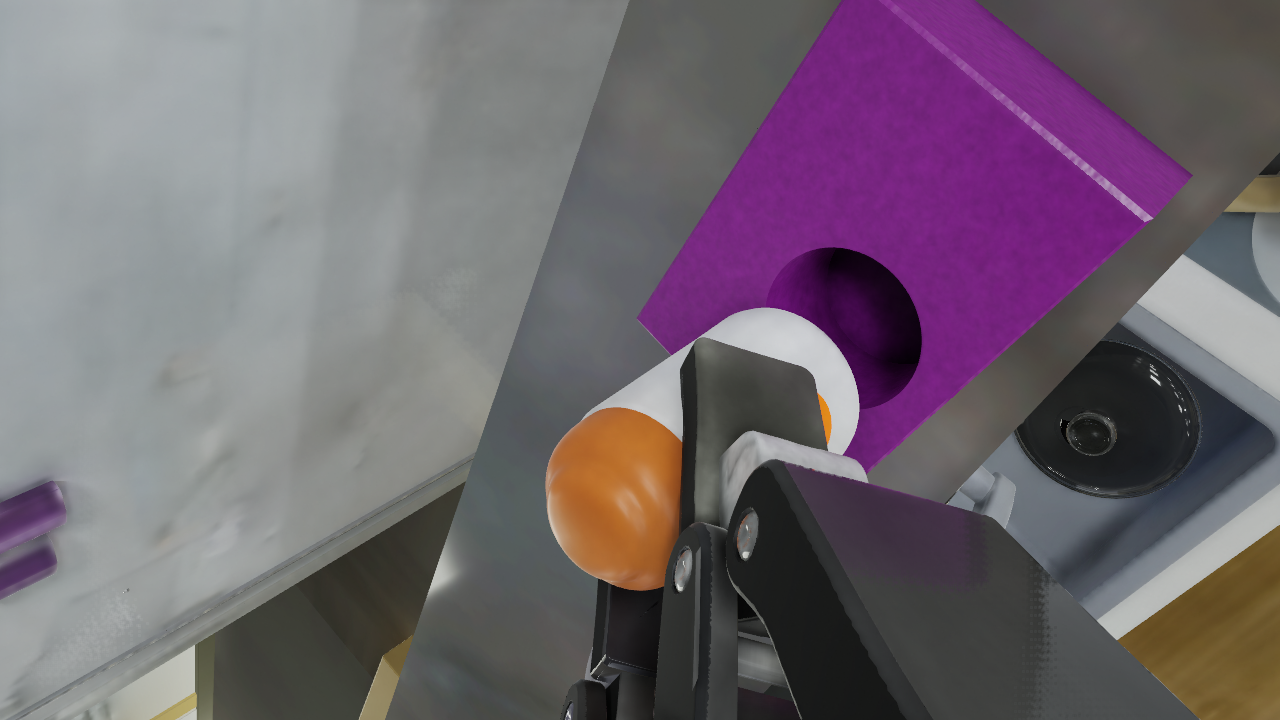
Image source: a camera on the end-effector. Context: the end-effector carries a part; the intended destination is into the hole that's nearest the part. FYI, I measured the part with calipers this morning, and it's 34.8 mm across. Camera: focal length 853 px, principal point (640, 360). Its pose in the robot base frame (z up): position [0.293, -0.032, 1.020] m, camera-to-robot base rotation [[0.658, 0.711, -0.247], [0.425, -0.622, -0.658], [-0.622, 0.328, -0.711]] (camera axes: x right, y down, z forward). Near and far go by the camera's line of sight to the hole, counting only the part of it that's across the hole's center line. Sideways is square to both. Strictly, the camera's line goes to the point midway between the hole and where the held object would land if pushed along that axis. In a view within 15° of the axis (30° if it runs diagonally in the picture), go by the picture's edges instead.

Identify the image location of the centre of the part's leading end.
(782, 387)

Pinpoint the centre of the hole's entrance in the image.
(838, 330)

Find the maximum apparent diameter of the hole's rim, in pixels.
171 px

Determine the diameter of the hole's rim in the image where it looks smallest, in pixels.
146 px

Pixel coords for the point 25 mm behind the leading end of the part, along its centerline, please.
(712, 438)

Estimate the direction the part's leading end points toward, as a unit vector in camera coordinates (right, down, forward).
[0.61, -0.34, 0.71]

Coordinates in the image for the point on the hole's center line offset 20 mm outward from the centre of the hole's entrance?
(791, 362)

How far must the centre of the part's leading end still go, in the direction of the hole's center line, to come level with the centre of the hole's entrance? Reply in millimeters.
19.1 mm

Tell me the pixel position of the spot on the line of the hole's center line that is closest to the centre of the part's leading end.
(793, 360)

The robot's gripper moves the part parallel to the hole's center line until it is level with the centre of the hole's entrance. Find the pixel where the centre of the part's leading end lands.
(827, 355)

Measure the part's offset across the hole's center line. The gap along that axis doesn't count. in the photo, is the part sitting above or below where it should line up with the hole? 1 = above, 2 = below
2

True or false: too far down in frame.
True

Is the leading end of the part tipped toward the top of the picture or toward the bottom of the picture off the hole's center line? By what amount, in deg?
Up, 1 degree

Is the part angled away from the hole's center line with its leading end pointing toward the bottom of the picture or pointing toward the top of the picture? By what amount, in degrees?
Up, 1 degree

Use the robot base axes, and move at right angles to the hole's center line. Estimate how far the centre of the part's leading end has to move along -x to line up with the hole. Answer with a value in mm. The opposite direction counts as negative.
1.8

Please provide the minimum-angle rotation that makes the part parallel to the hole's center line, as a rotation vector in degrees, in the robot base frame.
[0, -1, 0]

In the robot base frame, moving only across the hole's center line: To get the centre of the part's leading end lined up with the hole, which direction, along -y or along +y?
+y

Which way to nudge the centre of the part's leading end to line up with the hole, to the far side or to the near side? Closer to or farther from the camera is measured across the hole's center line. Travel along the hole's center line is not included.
Near side

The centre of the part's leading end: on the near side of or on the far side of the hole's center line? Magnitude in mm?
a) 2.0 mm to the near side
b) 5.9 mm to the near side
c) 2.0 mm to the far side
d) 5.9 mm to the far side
d

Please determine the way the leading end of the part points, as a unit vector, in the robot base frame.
[-0.01, 0.00, -1.00]

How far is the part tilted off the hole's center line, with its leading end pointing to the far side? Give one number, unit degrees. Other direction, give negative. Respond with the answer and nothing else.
0

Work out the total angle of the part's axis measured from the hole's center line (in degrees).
1 degree
